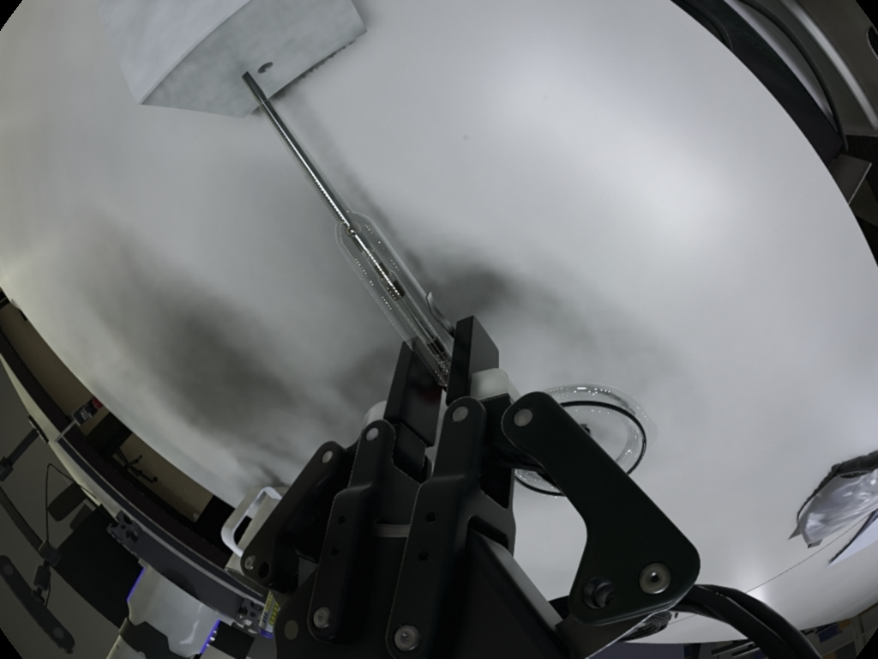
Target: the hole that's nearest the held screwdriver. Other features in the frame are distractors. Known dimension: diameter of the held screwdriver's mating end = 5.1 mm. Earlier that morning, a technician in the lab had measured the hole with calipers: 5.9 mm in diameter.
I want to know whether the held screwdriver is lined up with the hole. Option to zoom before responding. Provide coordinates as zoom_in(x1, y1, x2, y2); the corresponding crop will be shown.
zoom_in(190, 40, 300, 150)
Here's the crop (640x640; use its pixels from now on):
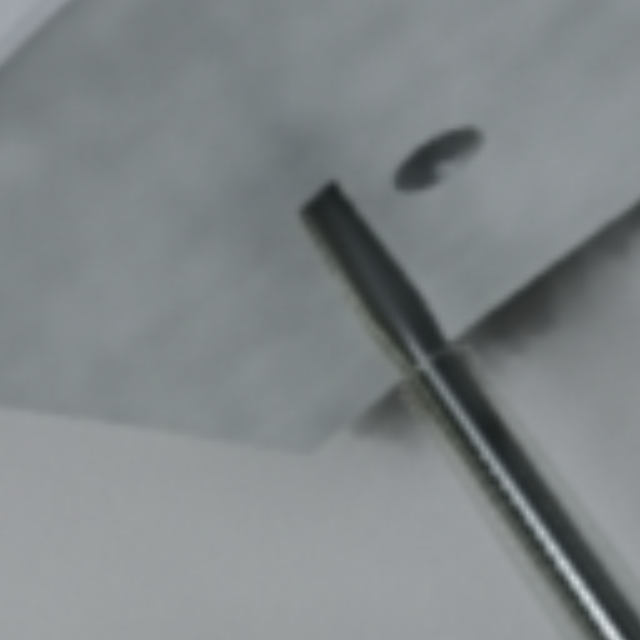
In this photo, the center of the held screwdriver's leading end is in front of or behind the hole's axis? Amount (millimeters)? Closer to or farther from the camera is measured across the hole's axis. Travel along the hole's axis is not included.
in front, 5.9 mm
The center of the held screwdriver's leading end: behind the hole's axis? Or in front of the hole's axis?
in front
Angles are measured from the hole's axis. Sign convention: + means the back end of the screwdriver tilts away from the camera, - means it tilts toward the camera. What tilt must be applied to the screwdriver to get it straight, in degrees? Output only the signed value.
-4
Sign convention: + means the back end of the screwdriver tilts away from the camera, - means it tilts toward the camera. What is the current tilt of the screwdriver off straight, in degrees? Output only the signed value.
+4
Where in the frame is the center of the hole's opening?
(438, 160)
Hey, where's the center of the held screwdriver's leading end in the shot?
(315, 197)
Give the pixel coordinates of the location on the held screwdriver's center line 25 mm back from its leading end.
(540, 522)
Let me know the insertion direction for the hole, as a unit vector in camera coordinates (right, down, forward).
[-0.49, -0.79, -0.37]
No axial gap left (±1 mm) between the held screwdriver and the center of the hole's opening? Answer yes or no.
yes
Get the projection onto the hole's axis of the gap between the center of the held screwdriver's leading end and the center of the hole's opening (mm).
0.7 mm
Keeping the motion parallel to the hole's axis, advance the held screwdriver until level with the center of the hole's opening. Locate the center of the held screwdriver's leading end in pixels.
(310, 189)
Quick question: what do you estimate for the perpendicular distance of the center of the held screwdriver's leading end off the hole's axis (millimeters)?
9.1 mm
